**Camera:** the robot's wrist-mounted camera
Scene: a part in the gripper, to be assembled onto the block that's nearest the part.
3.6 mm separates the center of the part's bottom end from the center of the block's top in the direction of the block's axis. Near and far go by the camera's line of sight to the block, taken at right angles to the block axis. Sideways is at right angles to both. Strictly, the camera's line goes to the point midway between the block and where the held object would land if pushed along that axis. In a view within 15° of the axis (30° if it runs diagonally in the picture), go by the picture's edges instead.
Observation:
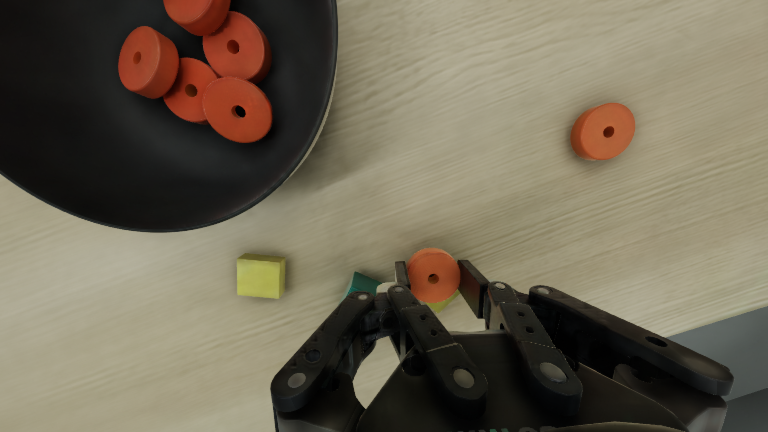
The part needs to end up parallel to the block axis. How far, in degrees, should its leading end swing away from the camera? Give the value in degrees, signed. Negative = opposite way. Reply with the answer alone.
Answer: -1
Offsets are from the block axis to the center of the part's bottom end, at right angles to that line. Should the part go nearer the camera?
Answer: No
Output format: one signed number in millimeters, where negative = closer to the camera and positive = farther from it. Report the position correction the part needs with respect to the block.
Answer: 16.8
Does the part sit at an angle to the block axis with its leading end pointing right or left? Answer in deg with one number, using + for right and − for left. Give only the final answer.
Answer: -1
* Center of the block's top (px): [439, 288]
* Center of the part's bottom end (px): [430, 272]
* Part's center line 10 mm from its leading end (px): [433, 278]
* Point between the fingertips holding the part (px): [430, 272]
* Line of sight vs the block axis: 32 degrees
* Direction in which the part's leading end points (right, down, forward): [-0.02, -0.19, 0.98]
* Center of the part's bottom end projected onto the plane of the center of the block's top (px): [429, 269]
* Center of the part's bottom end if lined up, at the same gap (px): [440, 291]
